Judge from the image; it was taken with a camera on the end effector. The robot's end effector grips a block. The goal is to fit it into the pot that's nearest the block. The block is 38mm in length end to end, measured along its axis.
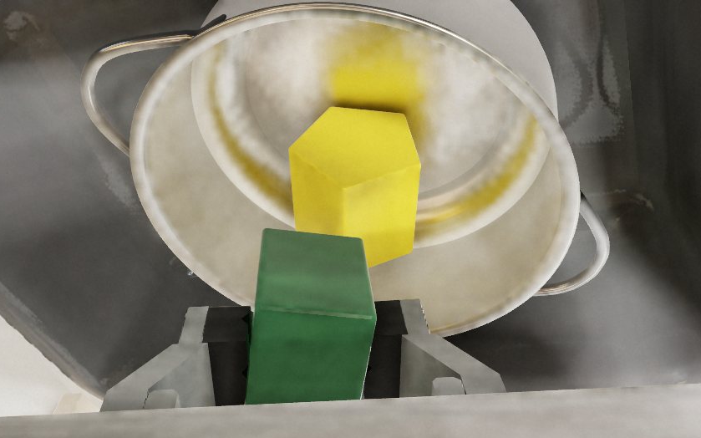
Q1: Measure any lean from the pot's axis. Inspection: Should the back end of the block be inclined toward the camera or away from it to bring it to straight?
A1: The back end should be inclined 23° away from the camera.

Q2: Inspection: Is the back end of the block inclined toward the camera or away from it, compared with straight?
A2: The back end is inclined 23° toward the camera.

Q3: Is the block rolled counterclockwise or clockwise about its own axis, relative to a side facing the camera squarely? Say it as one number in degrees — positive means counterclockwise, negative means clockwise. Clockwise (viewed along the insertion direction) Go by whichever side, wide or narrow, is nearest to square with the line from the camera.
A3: -8

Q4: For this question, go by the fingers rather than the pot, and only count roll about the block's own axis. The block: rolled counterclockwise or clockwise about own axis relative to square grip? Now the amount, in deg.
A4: clockwise, 9°

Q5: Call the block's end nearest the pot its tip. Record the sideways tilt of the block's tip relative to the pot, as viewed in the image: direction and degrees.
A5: Left, 8°

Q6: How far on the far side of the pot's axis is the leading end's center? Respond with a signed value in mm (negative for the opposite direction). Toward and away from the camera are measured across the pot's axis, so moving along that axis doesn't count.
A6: 12.3

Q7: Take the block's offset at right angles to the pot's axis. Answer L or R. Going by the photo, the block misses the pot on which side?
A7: L
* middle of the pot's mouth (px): (347, 213)
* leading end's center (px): (305, 293)
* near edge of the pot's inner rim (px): (397, 27)
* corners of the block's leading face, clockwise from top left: (262, 225), (363, 236), (343, 353), (250, 345)
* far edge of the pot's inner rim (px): (316, 329)
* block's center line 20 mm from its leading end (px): (305, 335)
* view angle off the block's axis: 31°
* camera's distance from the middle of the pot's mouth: 19.3 cm

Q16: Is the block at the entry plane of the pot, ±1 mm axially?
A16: no
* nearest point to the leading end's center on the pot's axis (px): (334, 270)
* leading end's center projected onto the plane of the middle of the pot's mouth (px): (319, 237)
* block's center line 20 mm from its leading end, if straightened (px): (288, 355)
